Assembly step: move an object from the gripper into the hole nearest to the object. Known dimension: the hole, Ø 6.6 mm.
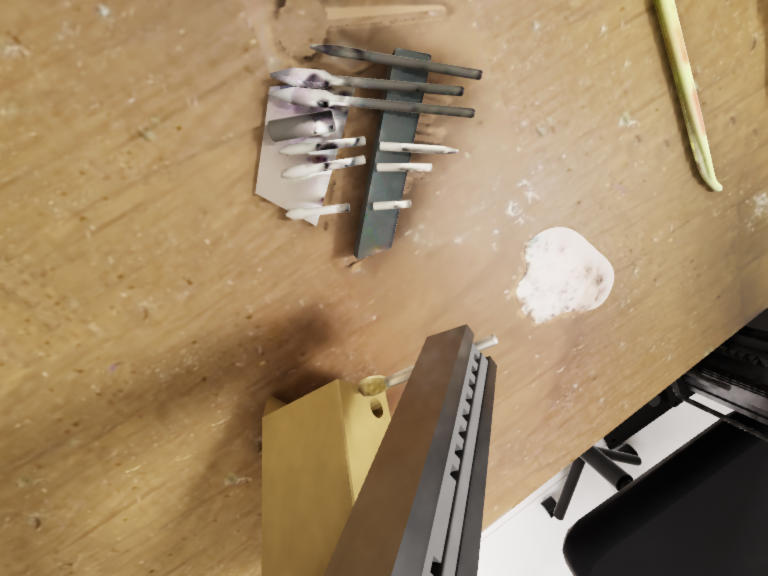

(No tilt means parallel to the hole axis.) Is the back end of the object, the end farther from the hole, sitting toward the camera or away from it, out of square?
Toward the camera
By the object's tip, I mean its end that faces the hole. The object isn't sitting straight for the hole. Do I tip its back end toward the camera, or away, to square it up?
Away
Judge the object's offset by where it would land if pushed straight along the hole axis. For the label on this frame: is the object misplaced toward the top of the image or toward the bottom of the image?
Top
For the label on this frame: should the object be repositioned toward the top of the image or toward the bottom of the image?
Bottom
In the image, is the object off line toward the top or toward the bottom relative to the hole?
Toward the top
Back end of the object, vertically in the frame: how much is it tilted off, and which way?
3°, down
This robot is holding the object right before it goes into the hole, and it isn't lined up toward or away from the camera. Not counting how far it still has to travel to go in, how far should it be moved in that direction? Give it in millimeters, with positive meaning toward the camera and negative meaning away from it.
-7.2 mm
